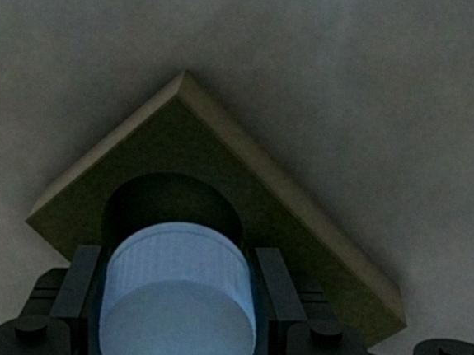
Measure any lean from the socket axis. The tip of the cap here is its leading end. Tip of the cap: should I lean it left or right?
Right.
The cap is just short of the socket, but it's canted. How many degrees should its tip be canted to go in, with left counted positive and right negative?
-8°
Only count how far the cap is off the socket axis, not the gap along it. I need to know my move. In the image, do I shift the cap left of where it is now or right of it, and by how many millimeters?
Left of it, 4 mm
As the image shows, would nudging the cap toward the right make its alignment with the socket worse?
Yes
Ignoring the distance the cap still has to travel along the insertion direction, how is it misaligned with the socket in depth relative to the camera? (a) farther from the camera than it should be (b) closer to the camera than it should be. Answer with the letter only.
a
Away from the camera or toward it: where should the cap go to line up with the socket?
Toward it
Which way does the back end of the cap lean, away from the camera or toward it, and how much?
Toward the camera, 2 degrees.
